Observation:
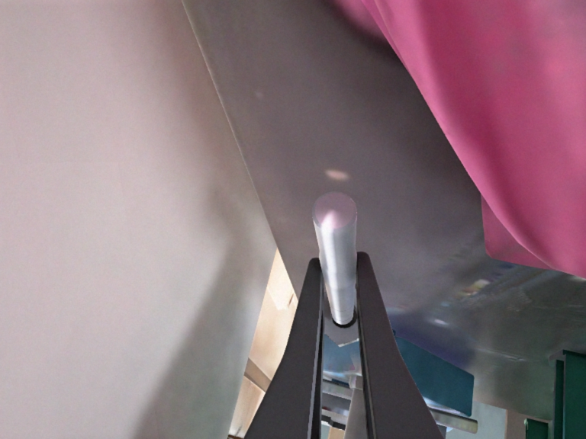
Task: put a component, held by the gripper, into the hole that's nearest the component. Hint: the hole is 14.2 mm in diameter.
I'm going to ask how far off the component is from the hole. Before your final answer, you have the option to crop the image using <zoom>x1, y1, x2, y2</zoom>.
<zoom>300, 290, 400, 390</zoom>
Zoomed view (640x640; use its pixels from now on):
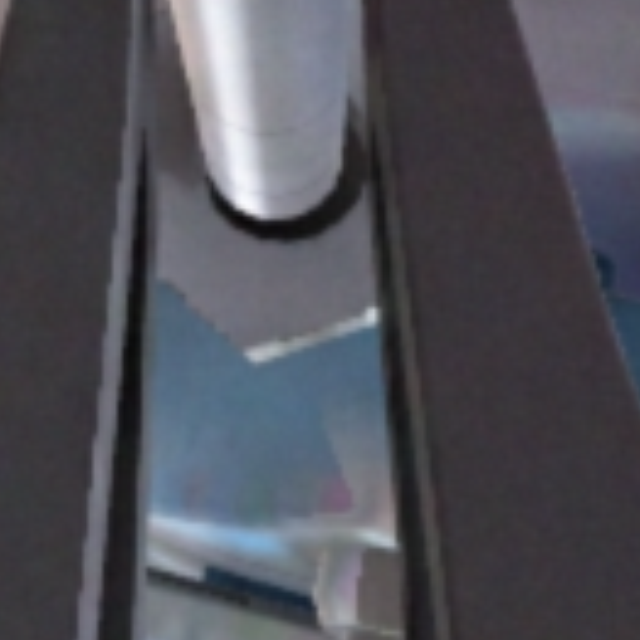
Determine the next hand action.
Swing the component's rear end 3.8° toward the bottom of the picture, pivoting on its leading end. Then slide it straight in.
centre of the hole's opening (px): [281, 151]
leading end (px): [273, 150]
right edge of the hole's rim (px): [370, 150]
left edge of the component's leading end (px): [204, 151]
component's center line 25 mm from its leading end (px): [269, 94]
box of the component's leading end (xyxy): [205, 82, 342, 220]
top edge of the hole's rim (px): [277, 62]
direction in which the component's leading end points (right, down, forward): [0.12, 0.36, 0.92]
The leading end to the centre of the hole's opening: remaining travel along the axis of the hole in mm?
Hard to tell when looking along the axis: about 0 to 21 mm. A side view would settle it.
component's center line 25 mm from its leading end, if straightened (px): [263, 117]
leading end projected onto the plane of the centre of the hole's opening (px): [274, 153]
